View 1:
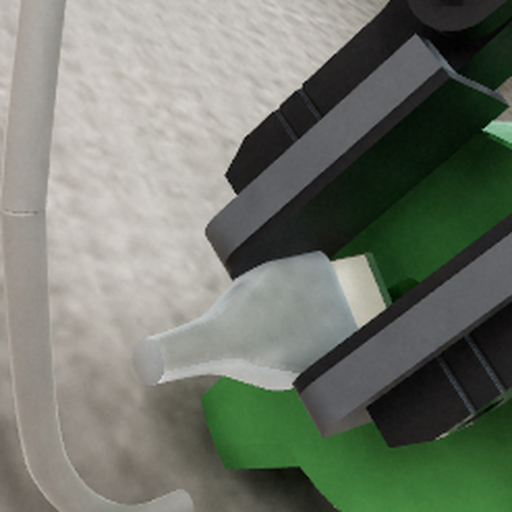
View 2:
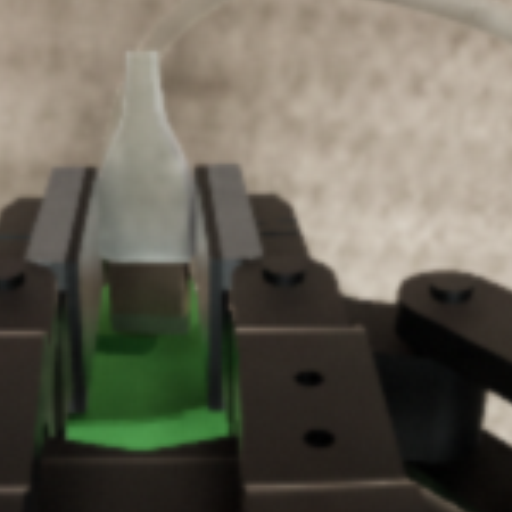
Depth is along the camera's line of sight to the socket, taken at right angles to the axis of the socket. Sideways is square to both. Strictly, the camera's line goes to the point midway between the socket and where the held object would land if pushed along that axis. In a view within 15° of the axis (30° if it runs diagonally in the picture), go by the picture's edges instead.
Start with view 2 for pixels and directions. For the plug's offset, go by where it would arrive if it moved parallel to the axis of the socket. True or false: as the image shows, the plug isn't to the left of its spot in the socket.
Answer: True
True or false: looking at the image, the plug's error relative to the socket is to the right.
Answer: True
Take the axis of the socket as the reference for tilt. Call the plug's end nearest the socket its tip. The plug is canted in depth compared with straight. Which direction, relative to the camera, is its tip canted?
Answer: Toward the camera
